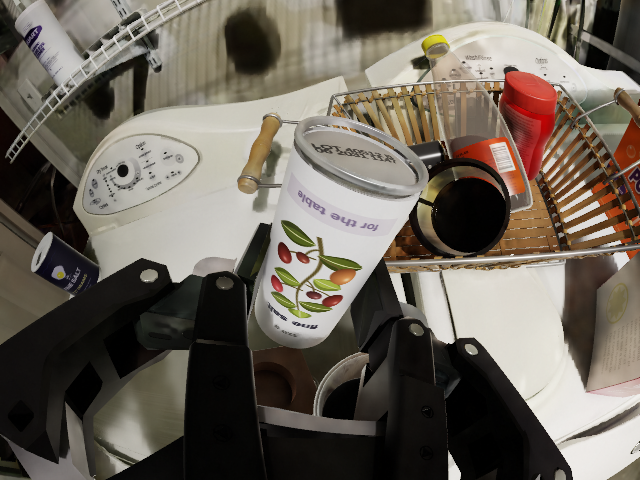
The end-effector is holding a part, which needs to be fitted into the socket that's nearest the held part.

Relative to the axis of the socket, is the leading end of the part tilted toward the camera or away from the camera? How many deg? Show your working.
Leading end at (295, 311)
50 mm back along its center line: (325, 241)
If it were straight, that would be at (322, 232)
The difference has a component of 6.9 px toward the camera
At about 1.58 px/mm, that's 6.9 / 1.58 = 4.4 mm
Its rear end leans asin(4.4 / 50) = 5° that way, so its leading end points away from the camera
Answer: Away, 5°
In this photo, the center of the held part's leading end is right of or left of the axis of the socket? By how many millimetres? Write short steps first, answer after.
Leading end at (295, 311), socket at (269, 385)
Gap along the axis ≈ 103.4 mm
Pushed straight in, it lands at (269, 385)
Its miss has a component of 0.6 px right
Scale that way ≈ 1.28 px/mm
Offset = 0.6 / 1.28 = 0.5 mm
Answer: Right, 0.5 mm
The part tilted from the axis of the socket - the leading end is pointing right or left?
Left
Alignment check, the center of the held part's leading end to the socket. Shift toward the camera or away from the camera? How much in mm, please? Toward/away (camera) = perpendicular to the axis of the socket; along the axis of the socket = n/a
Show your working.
Leading end at (295, 311), socket at (269, 385)
Gap along the axis ≈ 103.4 mm
Pushed straight in, it lands at (269, 385)
Its miss has a component of 0.5 px away from the camera
Scale that way ≈ 1.13 px/mm
Offset = 0.5 / 1.13 = 0.4 mm
Answer: Toward, 0.4 mm
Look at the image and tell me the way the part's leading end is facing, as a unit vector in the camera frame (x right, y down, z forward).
[-0.28, 0.69, 0.66]
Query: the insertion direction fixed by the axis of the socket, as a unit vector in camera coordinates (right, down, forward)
[-0.26, 0.76, 0.60]
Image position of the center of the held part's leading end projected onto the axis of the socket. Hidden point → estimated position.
(294, 311)
